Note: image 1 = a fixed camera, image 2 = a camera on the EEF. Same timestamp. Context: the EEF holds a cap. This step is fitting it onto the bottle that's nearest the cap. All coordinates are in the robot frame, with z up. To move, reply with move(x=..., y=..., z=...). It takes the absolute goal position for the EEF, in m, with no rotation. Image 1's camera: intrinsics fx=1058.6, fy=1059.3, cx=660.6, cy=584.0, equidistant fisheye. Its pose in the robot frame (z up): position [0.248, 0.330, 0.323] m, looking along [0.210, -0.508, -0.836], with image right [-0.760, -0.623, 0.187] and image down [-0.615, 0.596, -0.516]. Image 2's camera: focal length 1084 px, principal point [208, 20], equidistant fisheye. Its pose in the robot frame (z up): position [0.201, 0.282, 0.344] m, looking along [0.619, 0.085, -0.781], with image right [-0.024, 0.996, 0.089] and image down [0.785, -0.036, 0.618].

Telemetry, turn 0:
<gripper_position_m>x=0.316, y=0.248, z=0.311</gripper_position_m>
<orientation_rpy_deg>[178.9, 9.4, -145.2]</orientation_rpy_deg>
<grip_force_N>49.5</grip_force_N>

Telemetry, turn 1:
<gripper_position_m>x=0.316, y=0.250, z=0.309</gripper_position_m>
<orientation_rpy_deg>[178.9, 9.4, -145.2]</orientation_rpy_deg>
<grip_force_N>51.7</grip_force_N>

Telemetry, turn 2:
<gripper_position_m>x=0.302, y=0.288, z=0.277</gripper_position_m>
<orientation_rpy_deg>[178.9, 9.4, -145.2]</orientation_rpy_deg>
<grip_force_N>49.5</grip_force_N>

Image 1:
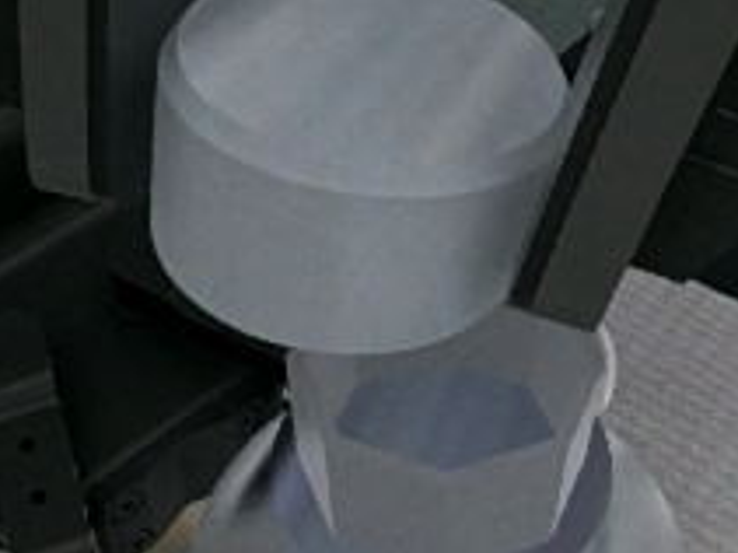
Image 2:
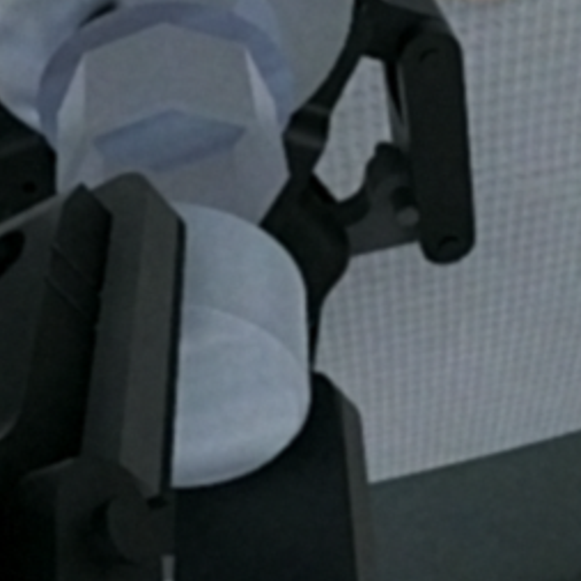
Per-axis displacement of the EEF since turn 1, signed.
x=-0.014, y=0.038, z=-0.032
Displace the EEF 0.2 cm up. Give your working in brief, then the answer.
Now at x=0.302, y=0.288, z=0.277
Move by x=0.000, y=0.000, z=0.002
x: 0.302 + 0.000 = 0.302
y: 0.288 + 0.000 = 0.288
z: 0.277 + 0.002 = 0.279
Final answer: move(x=0.302, y=0.288, z=0.279)
